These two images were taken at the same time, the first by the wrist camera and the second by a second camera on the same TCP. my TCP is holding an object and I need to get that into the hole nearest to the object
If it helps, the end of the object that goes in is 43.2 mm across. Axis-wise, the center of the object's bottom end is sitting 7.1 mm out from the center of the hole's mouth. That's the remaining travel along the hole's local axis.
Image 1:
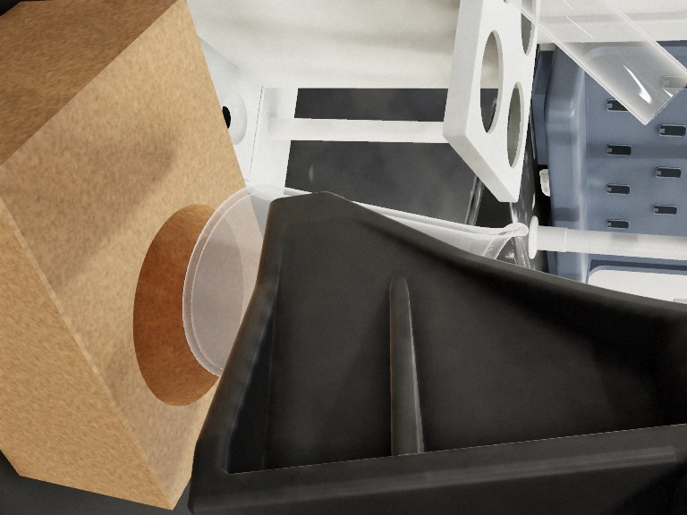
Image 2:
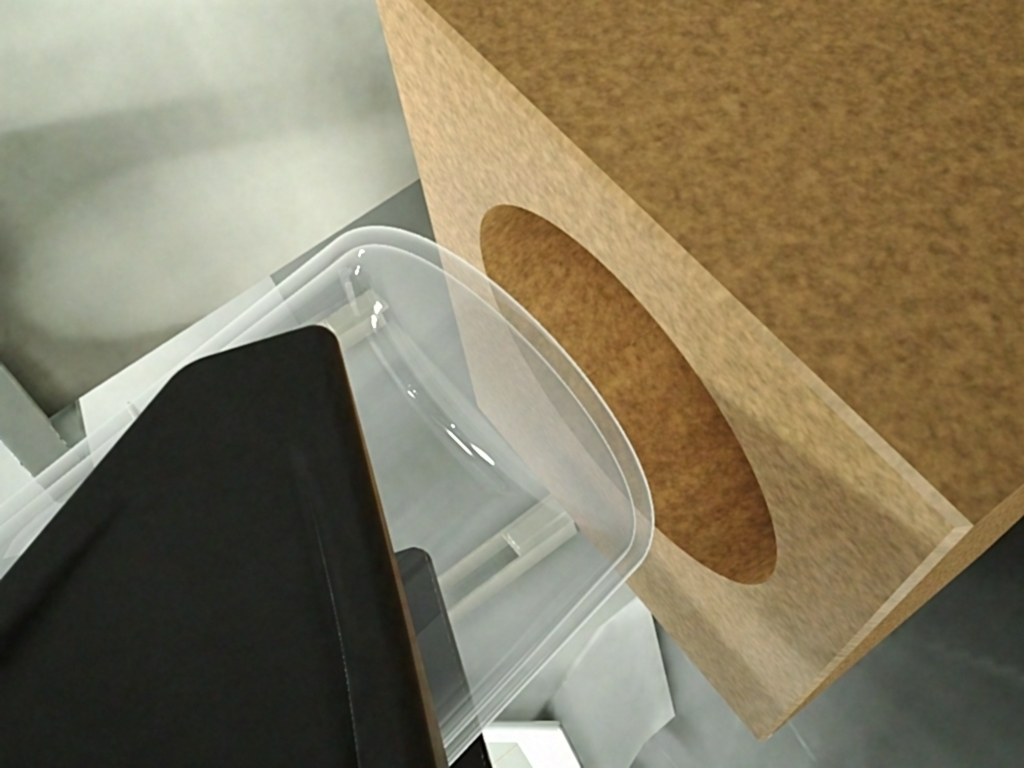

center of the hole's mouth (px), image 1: (194, 304)
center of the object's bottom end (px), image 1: (237, 277)
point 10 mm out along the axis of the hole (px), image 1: (234, 309)
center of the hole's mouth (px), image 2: (614, 400)
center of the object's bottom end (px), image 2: (505, 386)
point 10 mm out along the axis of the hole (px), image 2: (533, 459)
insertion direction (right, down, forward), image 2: [0.80, -0.57, 0.22]
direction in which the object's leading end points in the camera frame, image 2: [0.70, -0.64, 0.32]
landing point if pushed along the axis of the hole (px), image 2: (560, 347)
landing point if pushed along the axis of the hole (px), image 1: (210, 274)
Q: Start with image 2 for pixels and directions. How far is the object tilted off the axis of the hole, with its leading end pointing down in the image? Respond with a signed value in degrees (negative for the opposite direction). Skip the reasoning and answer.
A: -7
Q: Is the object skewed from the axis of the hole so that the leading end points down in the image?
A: no
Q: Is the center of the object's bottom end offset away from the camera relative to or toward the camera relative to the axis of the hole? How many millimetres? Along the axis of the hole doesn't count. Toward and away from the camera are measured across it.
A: away, 4.3 mm
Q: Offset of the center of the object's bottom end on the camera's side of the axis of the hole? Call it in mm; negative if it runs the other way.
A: -4.3
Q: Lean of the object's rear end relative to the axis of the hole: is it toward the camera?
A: yes
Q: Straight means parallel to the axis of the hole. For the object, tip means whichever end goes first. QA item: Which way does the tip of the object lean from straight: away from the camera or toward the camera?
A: The tip leans 6° away from the camera.
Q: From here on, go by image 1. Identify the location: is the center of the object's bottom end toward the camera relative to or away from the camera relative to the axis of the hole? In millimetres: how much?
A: away, 5.0 mm
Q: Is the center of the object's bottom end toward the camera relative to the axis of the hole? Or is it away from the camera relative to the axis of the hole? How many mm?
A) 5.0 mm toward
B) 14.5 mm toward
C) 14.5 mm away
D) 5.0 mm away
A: D
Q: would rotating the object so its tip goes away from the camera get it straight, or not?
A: no
